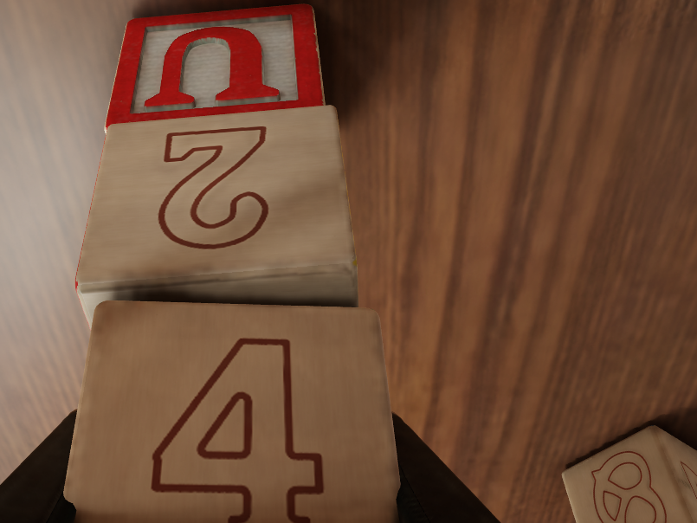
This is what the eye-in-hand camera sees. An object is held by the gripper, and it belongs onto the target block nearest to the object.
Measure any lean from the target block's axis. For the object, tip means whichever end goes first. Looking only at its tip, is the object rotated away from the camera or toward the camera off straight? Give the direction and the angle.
Toward the camera, 4°
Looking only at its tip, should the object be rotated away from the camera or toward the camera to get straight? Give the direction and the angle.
Away from the camera, 4°
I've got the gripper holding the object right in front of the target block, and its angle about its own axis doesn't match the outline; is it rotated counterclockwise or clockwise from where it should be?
It's rotated 9° clockwise from where it should be.
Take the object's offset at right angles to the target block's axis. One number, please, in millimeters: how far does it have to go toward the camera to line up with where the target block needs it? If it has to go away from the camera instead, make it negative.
+2 mm
